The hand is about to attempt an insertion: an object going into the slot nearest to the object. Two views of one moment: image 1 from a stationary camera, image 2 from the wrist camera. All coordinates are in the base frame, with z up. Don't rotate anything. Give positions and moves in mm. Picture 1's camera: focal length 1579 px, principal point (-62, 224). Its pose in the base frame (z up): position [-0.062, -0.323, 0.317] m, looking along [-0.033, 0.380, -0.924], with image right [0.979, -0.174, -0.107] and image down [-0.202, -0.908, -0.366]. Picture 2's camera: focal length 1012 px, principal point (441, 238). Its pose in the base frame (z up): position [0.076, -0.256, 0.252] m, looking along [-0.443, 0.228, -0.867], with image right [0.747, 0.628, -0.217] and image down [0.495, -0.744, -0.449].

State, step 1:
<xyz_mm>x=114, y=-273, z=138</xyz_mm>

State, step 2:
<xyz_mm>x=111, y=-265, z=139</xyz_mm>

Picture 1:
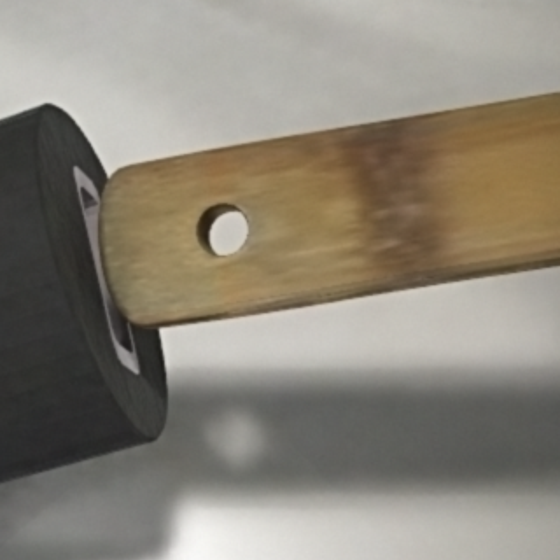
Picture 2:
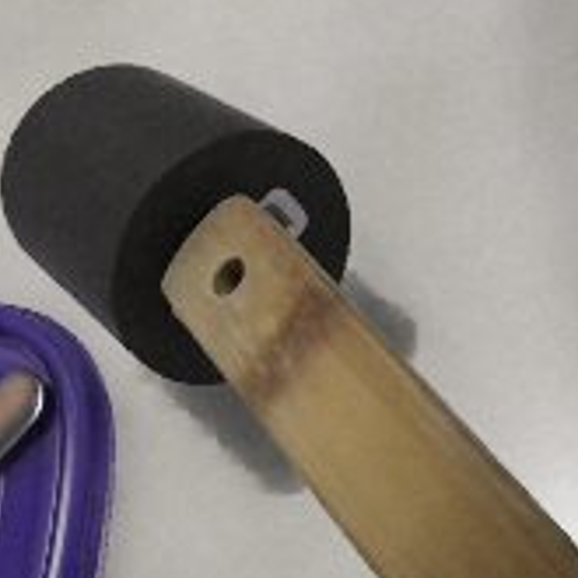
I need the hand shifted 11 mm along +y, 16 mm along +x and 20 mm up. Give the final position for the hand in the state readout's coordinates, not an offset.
x=127, y=-254, z=159

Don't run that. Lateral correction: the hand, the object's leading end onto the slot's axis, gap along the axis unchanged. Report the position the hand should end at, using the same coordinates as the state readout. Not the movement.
x=115, y=-263, z=126
